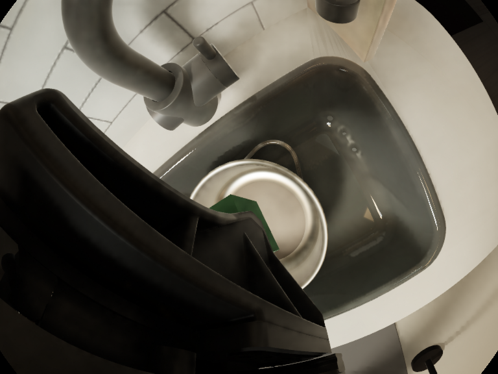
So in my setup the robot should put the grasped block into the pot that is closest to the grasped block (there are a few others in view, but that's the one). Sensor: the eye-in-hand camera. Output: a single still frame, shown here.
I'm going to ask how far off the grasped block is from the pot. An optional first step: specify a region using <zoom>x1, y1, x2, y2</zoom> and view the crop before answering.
<zoom>120, 40, 430, 350</zoom>
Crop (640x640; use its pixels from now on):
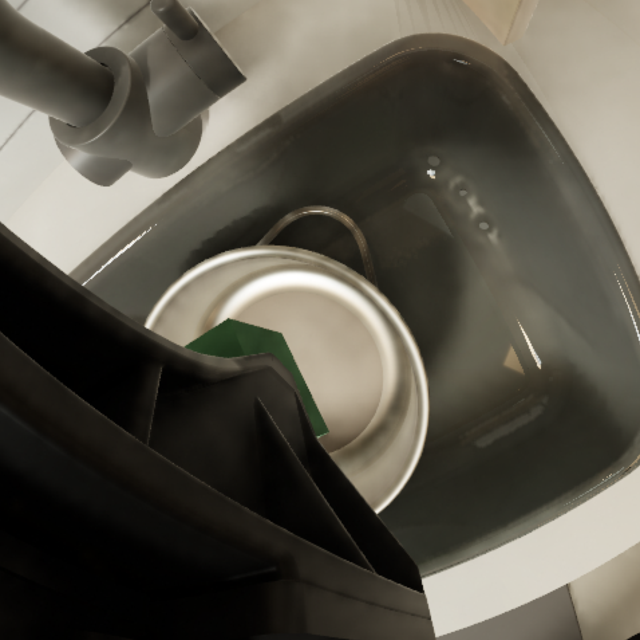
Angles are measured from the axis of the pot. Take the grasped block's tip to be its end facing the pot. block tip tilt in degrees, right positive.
8
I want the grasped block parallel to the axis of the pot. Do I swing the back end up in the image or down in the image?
Down
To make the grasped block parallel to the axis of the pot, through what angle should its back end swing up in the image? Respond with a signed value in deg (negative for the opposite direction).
-13
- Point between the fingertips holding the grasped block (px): (236, 385)
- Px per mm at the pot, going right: 2.5
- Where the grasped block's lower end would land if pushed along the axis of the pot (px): (280, 391)
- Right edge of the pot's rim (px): (422, 419)
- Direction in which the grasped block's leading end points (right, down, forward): [0.43, 0.17, 0.89]
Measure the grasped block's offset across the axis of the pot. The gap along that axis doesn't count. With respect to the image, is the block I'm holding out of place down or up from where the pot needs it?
up
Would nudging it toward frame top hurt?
Yes
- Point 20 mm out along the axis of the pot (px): (246, 426)
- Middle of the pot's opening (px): (265, 409)
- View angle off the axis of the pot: 25°
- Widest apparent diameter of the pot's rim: 296 px
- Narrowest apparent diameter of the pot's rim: 272 px
